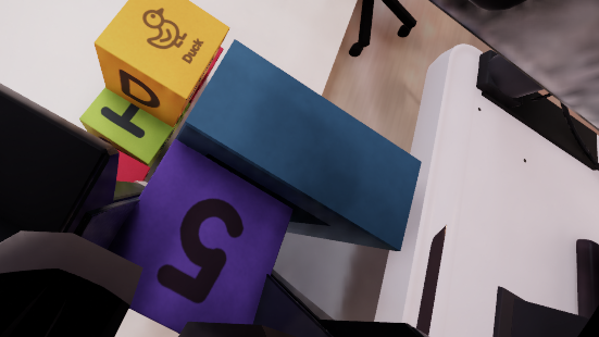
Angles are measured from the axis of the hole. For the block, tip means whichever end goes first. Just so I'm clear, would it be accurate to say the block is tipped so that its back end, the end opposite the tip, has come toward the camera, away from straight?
Yes

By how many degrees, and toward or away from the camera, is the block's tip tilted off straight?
4 degrees, away from the camera.

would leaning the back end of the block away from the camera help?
yes

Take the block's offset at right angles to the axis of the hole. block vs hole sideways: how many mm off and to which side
13.1 mm, left

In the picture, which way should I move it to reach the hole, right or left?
right

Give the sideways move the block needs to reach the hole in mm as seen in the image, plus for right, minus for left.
+13.1 mm
